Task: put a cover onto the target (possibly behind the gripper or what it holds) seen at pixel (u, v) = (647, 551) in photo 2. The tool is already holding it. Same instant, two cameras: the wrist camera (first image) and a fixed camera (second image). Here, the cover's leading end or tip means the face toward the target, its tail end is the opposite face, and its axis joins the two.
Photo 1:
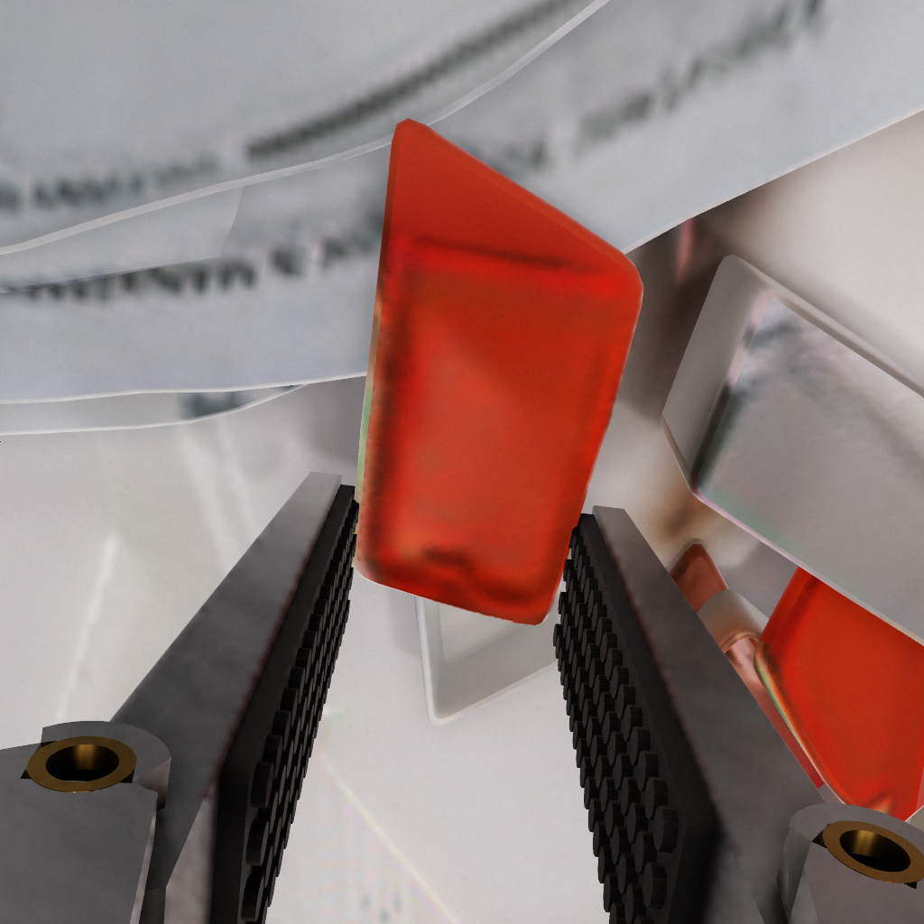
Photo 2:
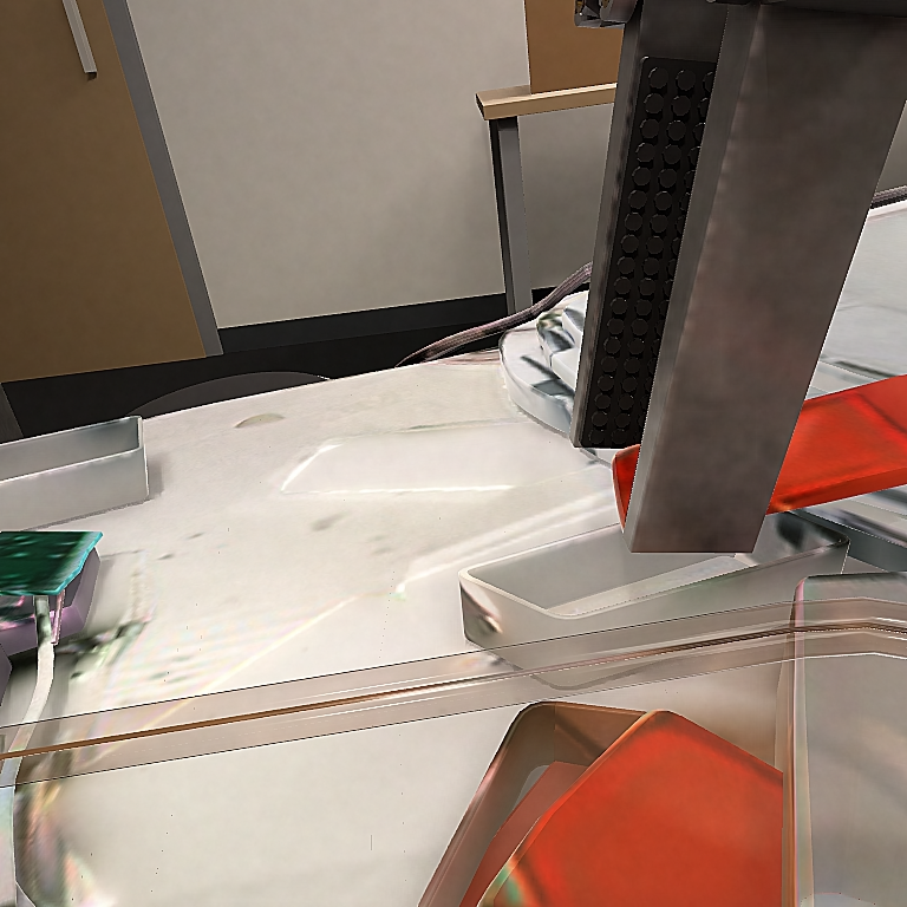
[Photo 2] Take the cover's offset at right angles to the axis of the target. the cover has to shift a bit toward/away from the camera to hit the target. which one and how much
toward, 14.3 mm
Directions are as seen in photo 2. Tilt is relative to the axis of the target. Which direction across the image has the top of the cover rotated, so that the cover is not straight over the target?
Left
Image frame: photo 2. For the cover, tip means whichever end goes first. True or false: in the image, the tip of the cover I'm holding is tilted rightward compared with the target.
True
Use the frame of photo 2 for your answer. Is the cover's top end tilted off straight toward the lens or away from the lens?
Toward the lens, 3.6 degrees.
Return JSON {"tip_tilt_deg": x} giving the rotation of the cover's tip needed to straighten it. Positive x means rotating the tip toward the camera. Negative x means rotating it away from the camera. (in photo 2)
{"tip_tilt_deg": 3.6}
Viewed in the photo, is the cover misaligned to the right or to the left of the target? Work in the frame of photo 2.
Right
